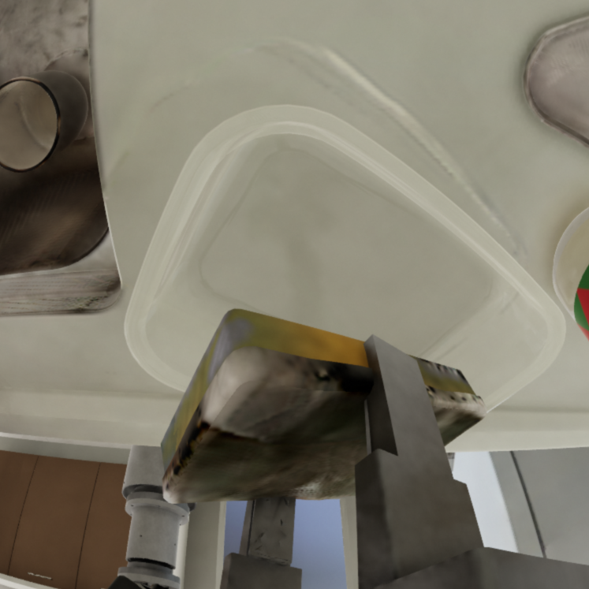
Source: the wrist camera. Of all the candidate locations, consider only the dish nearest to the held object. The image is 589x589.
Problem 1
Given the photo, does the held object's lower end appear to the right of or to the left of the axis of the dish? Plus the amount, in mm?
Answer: Left, 19.3 mm

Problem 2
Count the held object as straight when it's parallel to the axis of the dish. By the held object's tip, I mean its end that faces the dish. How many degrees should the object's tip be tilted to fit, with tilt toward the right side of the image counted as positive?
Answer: 13°

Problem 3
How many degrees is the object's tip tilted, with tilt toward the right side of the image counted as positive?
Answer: -13°

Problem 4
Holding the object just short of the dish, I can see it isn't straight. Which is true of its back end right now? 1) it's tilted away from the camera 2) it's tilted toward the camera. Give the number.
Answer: 1

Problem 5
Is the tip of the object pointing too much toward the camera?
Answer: Yes

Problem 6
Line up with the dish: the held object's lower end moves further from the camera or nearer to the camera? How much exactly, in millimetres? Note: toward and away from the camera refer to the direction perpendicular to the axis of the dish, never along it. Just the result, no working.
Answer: Further, 10.0 mm
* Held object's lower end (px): (318, 404)
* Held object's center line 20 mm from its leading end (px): (336, 458)
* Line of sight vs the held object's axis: 60 degrees
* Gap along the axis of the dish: 33.0 mm
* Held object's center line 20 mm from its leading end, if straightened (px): (321, 457)
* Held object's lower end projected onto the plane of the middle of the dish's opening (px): (314, 336)
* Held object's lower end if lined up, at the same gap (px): (376, 414)
